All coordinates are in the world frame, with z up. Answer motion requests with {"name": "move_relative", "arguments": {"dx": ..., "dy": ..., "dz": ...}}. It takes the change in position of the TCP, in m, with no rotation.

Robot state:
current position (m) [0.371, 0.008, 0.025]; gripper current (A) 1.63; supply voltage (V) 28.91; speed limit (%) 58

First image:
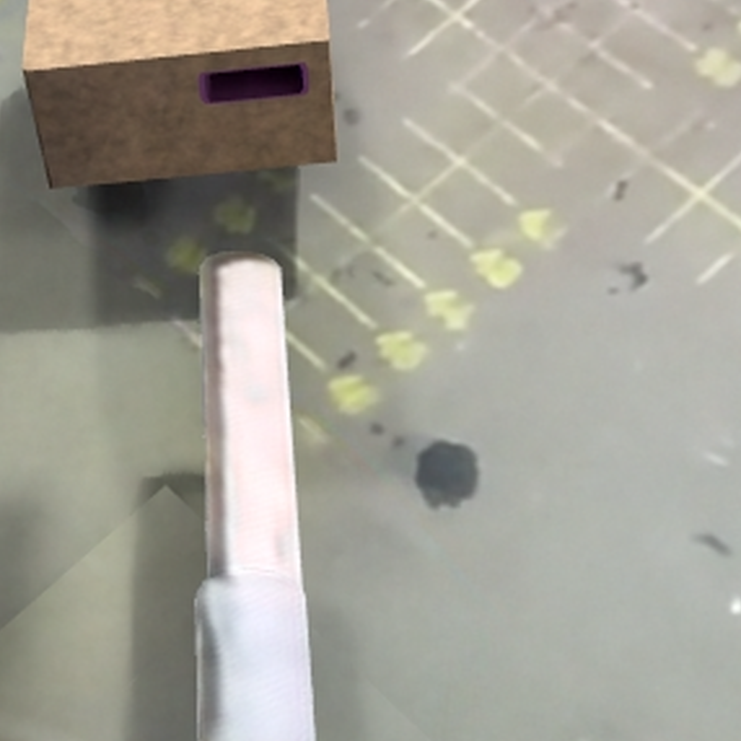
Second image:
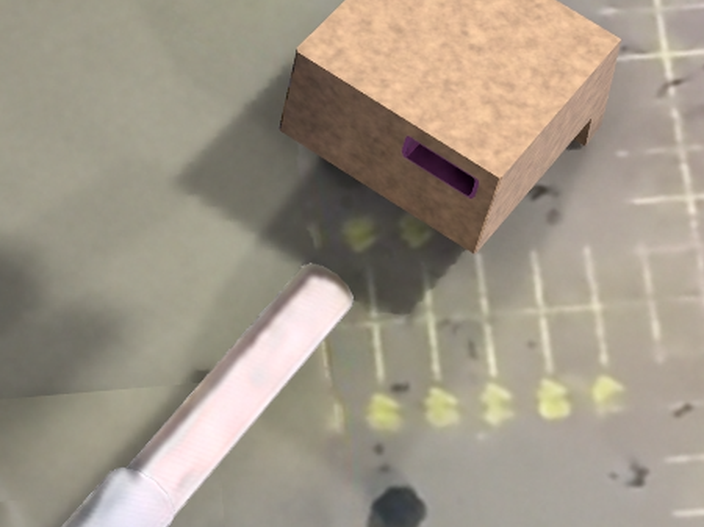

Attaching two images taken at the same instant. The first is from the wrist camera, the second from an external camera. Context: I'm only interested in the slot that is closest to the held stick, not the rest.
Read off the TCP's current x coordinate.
0.371 m

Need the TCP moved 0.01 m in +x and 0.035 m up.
{"name": "move_relative", "arguments": {"dx": 0.010, "dy": 0.000, "dz": 0.035}}
